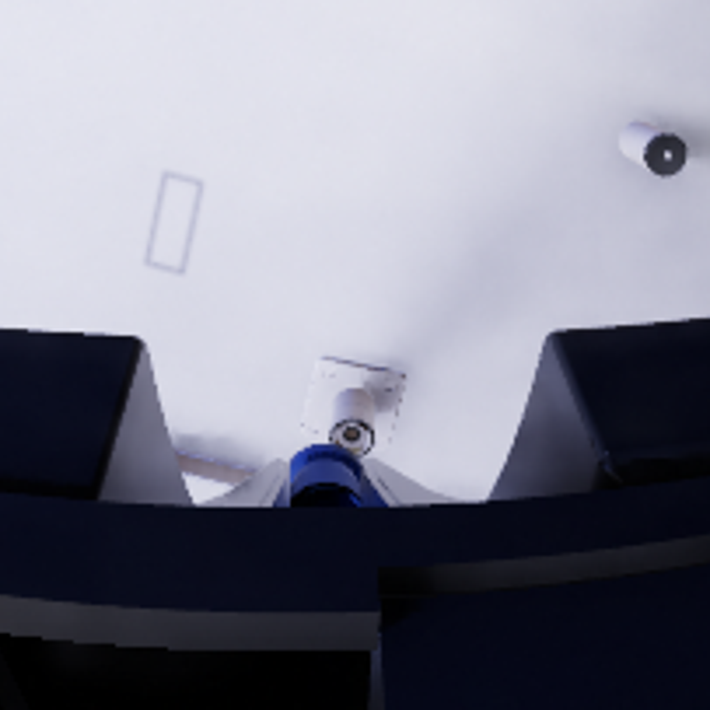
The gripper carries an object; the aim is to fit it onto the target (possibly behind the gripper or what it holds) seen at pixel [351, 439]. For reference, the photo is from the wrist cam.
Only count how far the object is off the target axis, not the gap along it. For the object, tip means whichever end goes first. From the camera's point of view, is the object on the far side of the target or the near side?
The far side
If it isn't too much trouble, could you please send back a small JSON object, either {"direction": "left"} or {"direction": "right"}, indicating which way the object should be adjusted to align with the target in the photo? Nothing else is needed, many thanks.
{"direction": "right"}
